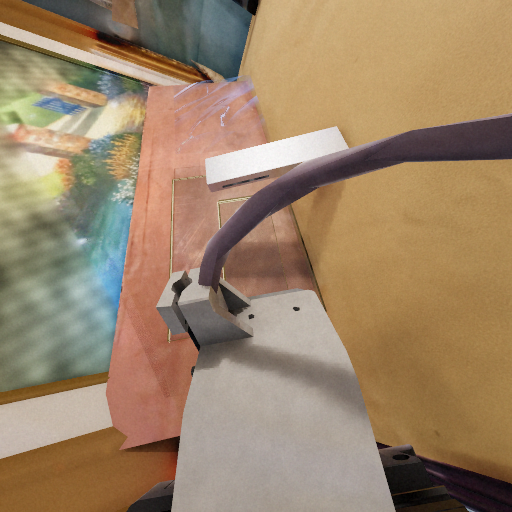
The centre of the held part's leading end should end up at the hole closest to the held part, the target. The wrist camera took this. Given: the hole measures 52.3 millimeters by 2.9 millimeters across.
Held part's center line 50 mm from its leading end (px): (248, 239)
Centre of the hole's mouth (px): (245, 181)
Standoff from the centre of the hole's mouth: 22.4 mm
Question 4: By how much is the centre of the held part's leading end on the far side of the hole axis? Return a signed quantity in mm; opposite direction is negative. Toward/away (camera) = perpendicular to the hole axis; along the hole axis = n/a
-2.3
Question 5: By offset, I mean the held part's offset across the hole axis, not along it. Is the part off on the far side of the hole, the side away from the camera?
No
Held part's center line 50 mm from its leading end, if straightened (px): (249, 238)
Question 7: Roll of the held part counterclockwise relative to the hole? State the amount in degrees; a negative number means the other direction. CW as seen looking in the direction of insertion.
-3.9
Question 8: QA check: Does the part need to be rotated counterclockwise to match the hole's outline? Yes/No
Yes
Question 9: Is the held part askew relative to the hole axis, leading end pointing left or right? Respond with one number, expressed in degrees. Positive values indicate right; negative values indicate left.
0.8
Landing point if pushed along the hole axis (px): (239, 180)
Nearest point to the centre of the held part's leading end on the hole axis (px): (248, 197)
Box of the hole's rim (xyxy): [222, 174, 269, 187]
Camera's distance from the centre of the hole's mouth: 21.6 cm
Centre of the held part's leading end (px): (242, 196)
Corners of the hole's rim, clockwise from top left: (222, 185), (268, 174), (269, 177), (222, 187)
